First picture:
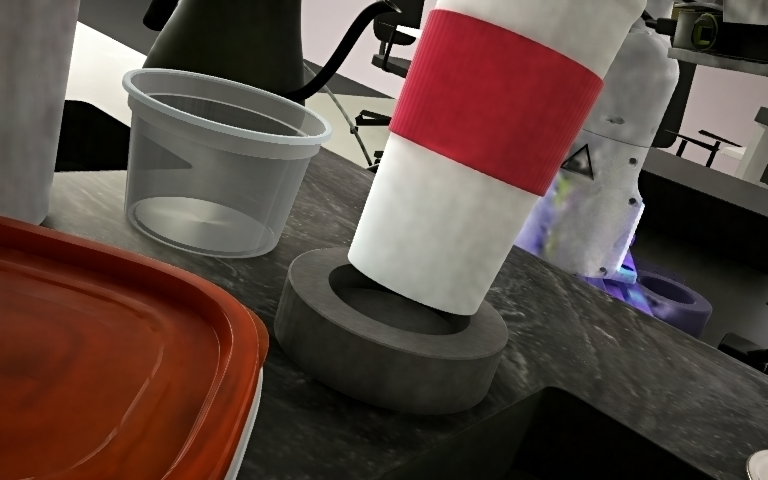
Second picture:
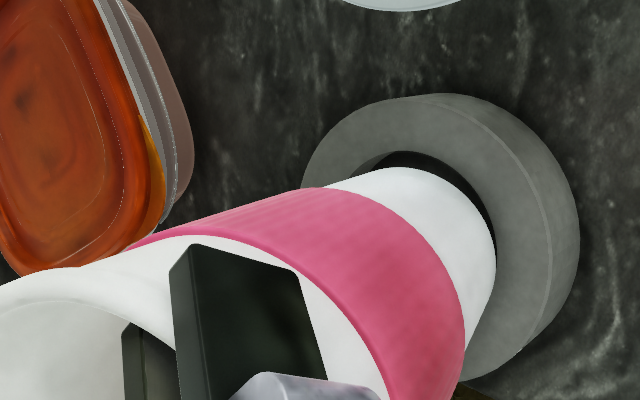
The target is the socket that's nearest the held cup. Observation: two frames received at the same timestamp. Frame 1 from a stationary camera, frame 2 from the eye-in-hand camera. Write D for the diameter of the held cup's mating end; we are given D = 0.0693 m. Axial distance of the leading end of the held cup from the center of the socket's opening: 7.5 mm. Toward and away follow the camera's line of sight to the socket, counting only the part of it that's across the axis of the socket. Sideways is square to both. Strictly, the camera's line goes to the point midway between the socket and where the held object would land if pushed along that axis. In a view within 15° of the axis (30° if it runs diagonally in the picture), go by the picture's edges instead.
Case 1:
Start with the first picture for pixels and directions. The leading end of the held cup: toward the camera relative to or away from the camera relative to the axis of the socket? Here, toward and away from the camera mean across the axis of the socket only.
Away

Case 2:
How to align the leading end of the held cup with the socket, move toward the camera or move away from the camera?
Toward

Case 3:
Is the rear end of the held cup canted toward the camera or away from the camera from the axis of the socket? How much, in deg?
10 degrees away

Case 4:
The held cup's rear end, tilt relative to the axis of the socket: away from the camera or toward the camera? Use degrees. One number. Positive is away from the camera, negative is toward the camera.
10

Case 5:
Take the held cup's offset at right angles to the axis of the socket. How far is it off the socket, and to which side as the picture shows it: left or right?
3.3 mm to the right

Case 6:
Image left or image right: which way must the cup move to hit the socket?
Image left

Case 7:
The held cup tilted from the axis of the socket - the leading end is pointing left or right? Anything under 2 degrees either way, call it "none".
Left

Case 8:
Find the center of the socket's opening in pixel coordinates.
[399, 296]

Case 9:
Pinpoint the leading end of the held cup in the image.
[411, 283]

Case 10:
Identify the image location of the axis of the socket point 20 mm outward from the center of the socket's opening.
[412, 259]

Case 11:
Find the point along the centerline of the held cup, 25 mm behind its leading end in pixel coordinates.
[432, 236]

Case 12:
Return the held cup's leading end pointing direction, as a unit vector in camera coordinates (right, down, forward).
[-0.39, 0.91, 0.16]

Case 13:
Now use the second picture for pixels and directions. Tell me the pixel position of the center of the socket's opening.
[408, 244]

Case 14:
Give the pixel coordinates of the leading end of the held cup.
[404, 256]

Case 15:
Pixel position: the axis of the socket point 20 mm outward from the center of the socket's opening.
[379, 257]

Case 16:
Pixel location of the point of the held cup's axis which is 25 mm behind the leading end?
[380, 277]

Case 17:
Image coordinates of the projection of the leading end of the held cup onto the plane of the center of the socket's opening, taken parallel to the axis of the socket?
[415, 251]

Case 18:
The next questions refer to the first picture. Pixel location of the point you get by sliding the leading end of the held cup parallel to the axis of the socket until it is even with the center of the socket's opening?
[406, 297]

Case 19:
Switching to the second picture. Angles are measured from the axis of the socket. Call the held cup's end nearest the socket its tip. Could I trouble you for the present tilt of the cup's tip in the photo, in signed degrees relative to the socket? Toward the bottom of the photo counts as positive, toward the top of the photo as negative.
-7°

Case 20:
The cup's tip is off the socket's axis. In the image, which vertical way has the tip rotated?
Up
